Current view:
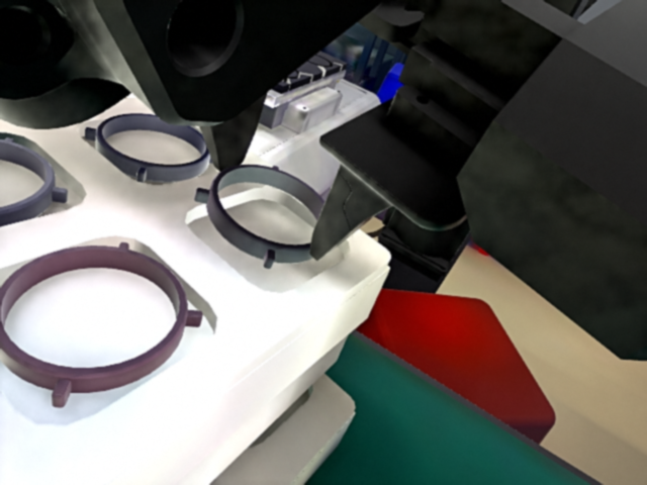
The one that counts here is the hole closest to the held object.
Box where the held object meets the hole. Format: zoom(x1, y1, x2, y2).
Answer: zoom(0, 70, 340, 410)
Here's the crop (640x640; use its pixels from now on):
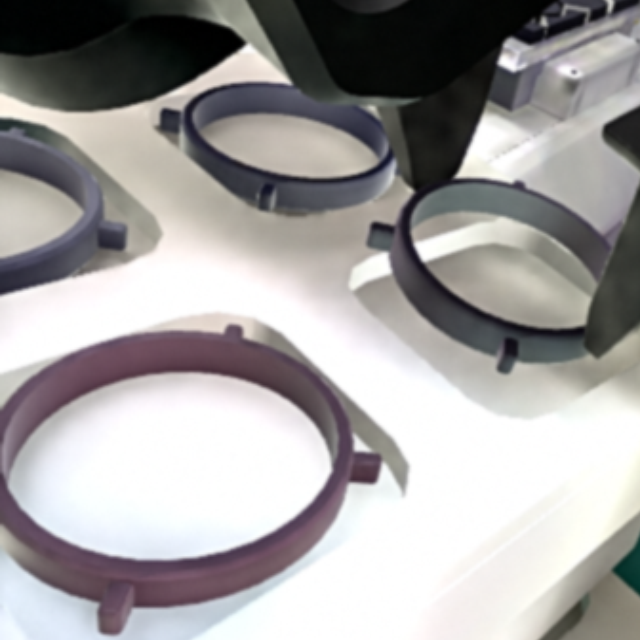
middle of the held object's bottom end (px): x=506, y=279
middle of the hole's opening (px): x=511, y=306
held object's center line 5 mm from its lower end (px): x=514, y=260
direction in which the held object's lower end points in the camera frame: [-0.39, 0.70, 0.60]
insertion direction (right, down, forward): [-0.30, 0.76, 0.57]
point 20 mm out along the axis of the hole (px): x=537, y=223
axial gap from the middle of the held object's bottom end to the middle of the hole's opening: 5 mm
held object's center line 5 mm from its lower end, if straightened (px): x=512, y=259
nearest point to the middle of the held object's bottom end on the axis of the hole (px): x=518, y=285
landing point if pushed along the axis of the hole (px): x=500, y=300

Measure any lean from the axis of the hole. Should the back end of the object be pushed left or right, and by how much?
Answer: Left, 5°

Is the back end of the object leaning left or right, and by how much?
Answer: Right, 5°

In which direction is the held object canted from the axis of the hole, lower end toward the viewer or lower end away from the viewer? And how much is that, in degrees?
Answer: 3° away

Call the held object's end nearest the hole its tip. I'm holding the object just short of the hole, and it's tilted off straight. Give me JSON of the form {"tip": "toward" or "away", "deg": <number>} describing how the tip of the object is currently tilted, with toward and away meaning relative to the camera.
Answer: {"tip": "away", "deg": 3}

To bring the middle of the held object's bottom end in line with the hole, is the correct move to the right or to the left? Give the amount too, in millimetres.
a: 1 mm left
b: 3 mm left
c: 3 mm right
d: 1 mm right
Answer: c

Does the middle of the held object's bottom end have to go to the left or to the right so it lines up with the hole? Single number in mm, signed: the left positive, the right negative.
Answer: -3
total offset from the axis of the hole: 3 mm
